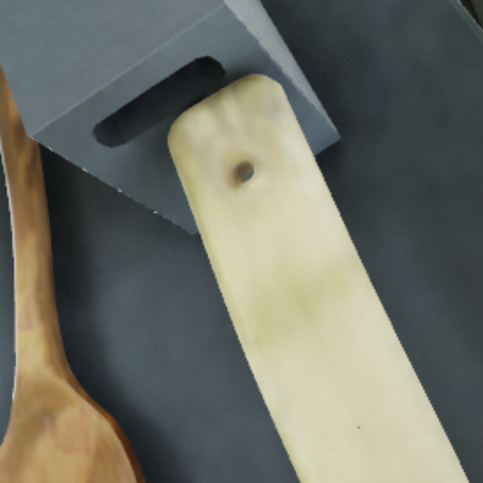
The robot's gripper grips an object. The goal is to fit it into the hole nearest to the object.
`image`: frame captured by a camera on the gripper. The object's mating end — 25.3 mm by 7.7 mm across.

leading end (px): (217, 98)
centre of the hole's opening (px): (158, 102)
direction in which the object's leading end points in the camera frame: [-0.40, -0.78, 0.47]
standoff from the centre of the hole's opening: 2.5 mm
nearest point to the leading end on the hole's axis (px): (163, 112)
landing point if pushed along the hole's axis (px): (213, 88)
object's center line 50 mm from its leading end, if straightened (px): (330, 313)
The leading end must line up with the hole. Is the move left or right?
left
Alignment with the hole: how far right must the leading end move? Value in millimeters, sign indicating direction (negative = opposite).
-10.5
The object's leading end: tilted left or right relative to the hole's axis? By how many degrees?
right, 3°
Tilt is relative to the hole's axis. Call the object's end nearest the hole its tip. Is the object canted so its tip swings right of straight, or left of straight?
Right
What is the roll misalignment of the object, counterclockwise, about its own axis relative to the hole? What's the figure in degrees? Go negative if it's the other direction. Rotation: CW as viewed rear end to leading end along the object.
-1
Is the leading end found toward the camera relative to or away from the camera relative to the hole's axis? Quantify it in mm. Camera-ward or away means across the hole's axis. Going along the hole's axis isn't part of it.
away, 3.5 mm
